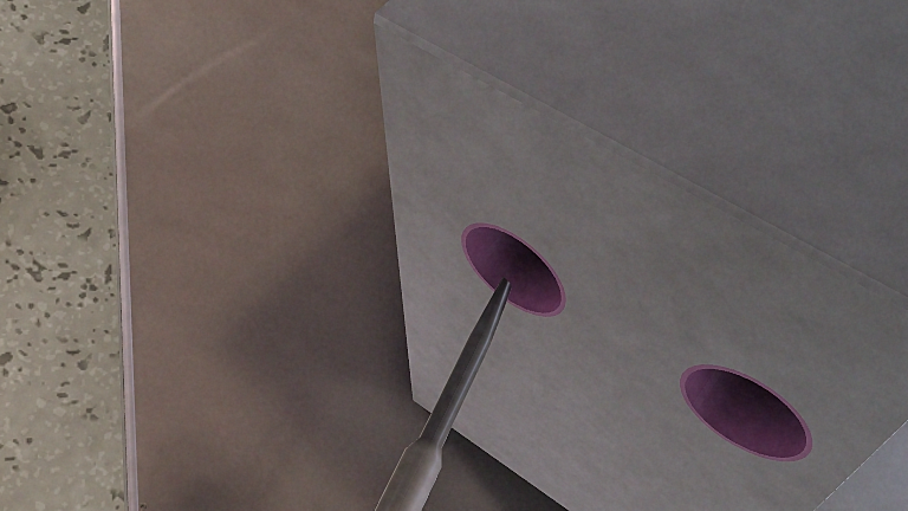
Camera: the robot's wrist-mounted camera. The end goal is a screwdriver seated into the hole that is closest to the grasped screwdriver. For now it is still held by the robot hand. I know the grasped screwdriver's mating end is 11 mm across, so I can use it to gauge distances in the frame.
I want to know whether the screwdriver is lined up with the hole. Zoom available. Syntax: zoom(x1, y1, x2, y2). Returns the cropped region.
zoom(300, 131, 680, 511)
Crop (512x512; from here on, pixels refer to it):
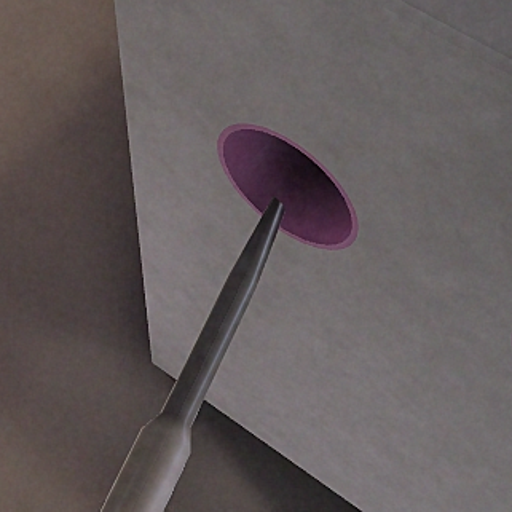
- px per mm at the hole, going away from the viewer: 6.2
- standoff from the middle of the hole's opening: 2.1 mm
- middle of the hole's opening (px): (285, 188)
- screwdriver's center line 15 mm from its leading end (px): (194, 381)
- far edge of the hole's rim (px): (263, 214)
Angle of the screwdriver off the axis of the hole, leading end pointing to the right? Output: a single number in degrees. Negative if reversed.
-13
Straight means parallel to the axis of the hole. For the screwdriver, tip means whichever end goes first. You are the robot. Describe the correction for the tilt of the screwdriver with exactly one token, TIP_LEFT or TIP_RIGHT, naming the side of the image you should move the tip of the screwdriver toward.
TIP_RIGHT
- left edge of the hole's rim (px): (226, 137)
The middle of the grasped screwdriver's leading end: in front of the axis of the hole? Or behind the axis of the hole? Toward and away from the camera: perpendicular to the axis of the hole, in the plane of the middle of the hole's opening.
in front
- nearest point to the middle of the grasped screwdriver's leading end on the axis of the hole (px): (269, 208)
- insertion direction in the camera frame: [0.60, -0.67, 0.44]
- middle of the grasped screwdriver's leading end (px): (279, 203)
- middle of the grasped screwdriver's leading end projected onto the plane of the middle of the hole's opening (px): (296, 184)
